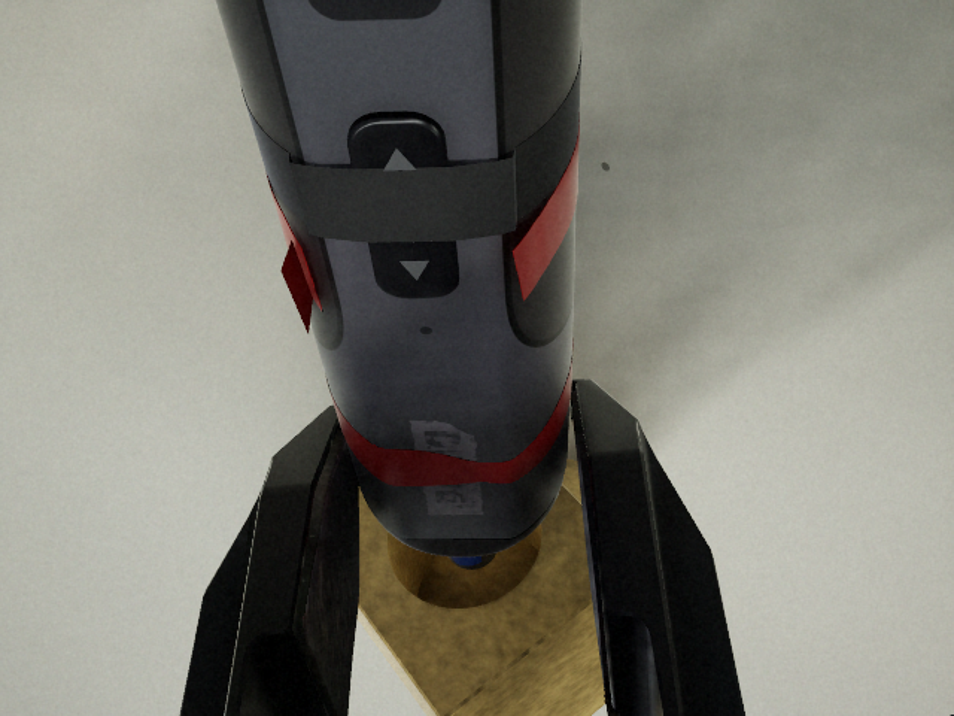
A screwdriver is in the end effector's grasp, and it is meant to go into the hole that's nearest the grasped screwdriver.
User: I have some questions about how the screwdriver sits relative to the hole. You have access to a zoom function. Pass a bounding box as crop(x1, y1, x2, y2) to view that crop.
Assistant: crop(120, 136, 700, 716)
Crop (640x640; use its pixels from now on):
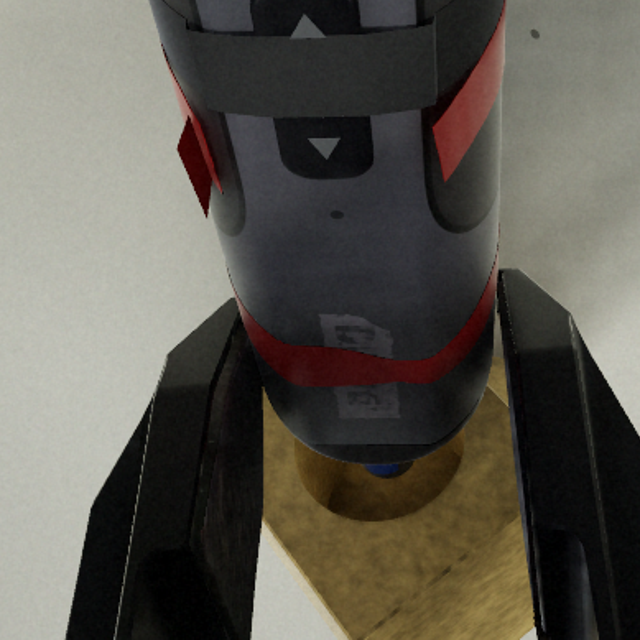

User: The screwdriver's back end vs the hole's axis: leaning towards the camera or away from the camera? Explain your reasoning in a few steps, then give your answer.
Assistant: Leading end at (387, 451)
50 mm back along its center line: (369, 294)
If it were straight, that would be at (324, 282)
The difference has a component of 25.1 px towards the camera
At about 5.71 px/mm, that's 25.1 / 5.71 = 4.4 mm
Its back end leans asin(4.4 / 50) = 5° that way, so its leading end points away from the camera
So: Towards

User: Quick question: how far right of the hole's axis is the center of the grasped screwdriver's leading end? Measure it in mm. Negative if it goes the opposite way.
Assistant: 0.9

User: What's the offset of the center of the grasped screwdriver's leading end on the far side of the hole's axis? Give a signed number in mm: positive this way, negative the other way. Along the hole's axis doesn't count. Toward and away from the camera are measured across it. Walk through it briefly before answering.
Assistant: Leading end at (387, 451), hole at (378, 441)
Gap along the axis ≈ 1.7 mm
Pushed straight in, it lands at (389, 455)
Its miss has a component of 17.7 px towards the camera
Scale that way ≈ 5.02 px/mm
Offset = 17.7 / 5.02 = 3.5 mm
So: -3.5
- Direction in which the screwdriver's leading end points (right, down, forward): [0.05, 0.58, 0.82]
